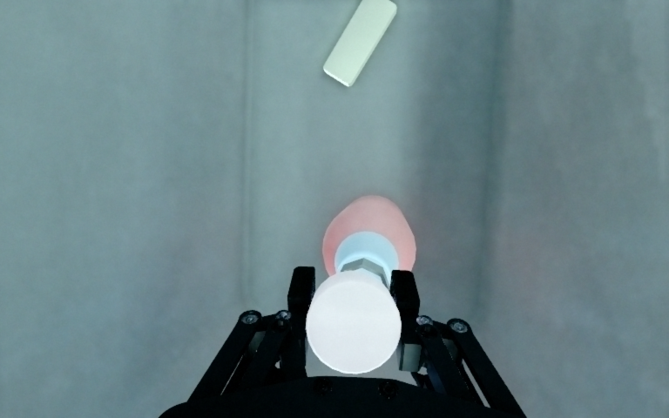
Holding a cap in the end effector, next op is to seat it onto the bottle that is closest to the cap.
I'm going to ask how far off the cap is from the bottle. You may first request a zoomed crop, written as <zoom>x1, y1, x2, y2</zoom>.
<zoom>280, 230, 430, 380</zoom>
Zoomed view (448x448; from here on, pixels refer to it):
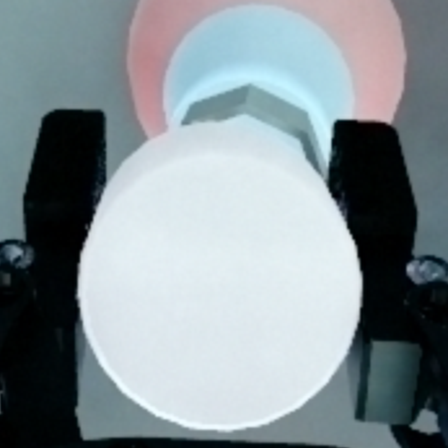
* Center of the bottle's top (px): (240, 191)
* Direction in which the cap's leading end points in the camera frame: [0.03, 0.01, 1.00]
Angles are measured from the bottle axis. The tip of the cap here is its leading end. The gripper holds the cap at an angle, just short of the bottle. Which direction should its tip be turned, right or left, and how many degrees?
Right, 4 degrees
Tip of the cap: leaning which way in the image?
Left
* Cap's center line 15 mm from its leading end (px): (219, 286)
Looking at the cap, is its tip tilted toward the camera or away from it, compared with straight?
away
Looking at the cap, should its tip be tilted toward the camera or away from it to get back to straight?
toward
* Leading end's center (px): (216, 247)
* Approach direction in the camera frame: [0.12, -0.08, 0.99]
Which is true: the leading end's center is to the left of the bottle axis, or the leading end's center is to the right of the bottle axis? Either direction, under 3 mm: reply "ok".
ok
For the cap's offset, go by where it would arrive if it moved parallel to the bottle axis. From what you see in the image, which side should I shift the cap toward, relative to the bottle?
The right
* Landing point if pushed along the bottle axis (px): (229, 187)
